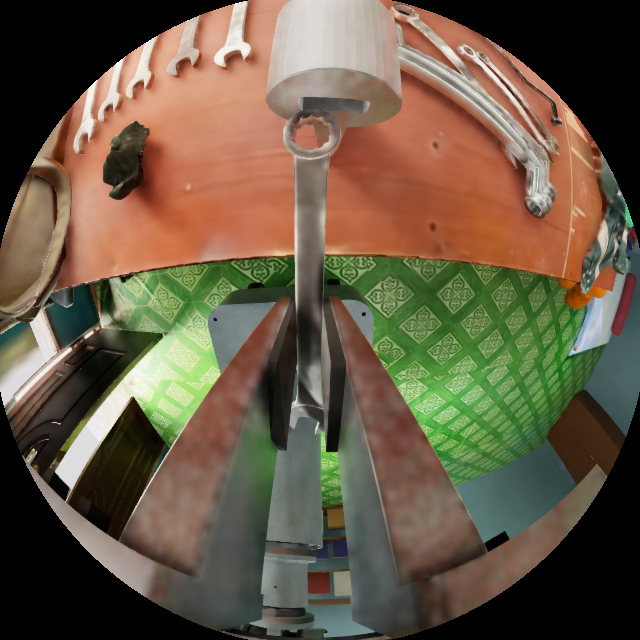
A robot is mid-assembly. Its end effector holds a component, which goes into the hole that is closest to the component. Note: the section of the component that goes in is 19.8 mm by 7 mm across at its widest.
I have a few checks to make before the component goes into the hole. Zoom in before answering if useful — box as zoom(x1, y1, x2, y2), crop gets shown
zoom(200, 0, 480, 280)
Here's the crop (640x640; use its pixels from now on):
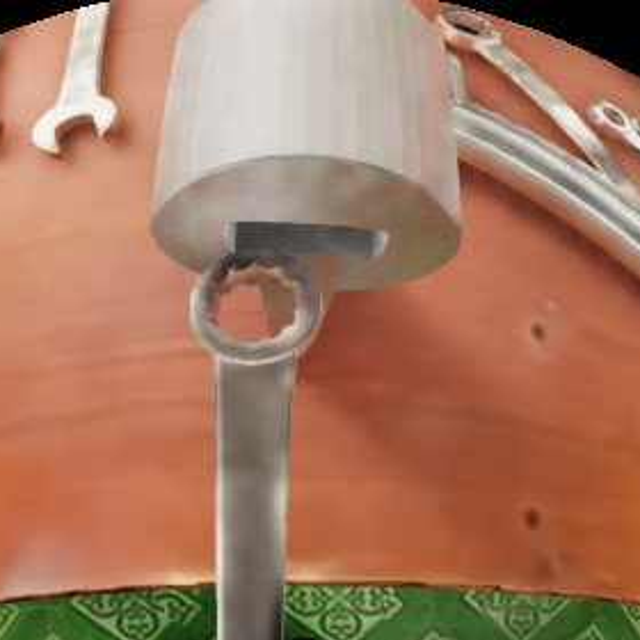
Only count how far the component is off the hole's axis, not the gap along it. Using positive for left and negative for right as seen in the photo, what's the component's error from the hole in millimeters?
+7.0 mm
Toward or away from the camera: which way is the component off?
Away from the camera
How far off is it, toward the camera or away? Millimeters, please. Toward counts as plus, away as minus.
-2.4 mm
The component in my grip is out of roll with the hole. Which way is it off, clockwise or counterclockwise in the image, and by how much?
Counterclockwise, by 5.5°.
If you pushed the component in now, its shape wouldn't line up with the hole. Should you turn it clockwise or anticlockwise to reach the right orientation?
Turn it clockwise.
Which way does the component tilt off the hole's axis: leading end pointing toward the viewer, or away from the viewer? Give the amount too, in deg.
0.7° toward
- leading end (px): x=257, y=255
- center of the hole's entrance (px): x=305, y=239
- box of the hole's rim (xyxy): [222, 222, 392, 261]
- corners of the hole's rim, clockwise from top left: x=222, y=222, x=392, y=232, x=378, y=261, x=227, y=252
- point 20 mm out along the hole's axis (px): x=302, y=352
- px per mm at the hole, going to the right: 6.8
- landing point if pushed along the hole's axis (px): x=258, y=244
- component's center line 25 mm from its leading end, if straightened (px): x=252, y=399
